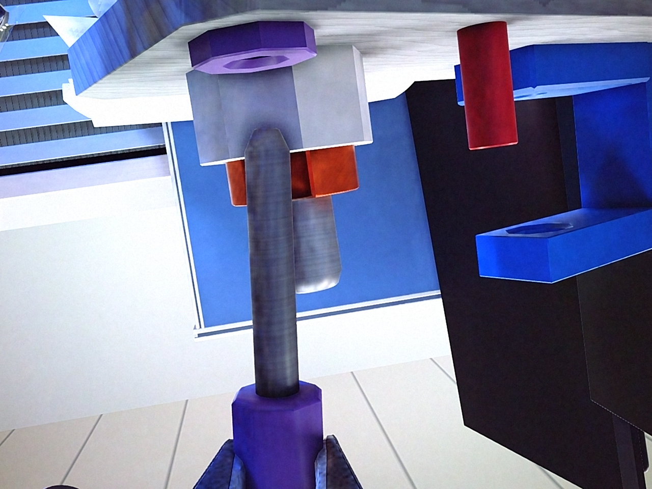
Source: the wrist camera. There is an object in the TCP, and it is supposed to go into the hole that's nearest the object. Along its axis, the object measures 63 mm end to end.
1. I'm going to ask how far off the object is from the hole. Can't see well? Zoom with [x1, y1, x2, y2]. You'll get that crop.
[20, 0, 420, 400]
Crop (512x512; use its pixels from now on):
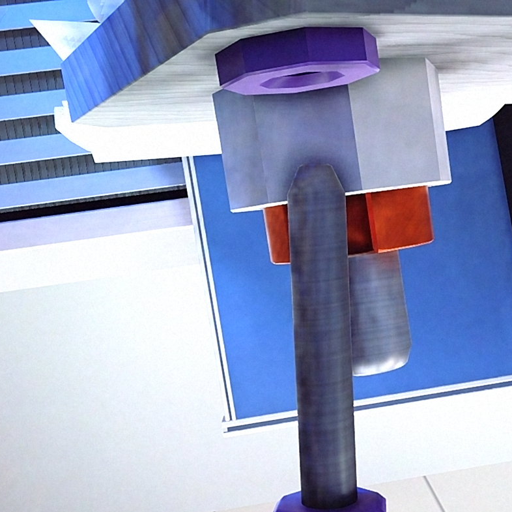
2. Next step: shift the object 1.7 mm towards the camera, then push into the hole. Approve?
No. That move goes the wrong way. Tilt the object's rear end 6° right, pivoting on its leading end. Shift the object 1.7 mm away from the camera. Then push it straight in.
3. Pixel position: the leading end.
(315, 164)
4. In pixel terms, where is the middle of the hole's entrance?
(301, 80)
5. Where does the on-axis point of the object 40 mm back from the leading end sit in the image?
(329, 490)
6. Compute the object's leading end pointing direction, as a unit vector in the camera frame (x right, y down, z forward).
[-0.04, -1.00, -0.09]
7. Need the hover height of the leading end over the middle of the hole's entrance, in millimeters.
10.2 mm
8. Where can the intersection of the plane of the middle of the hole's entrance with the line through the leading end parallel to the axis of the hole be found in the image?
(302, 77)
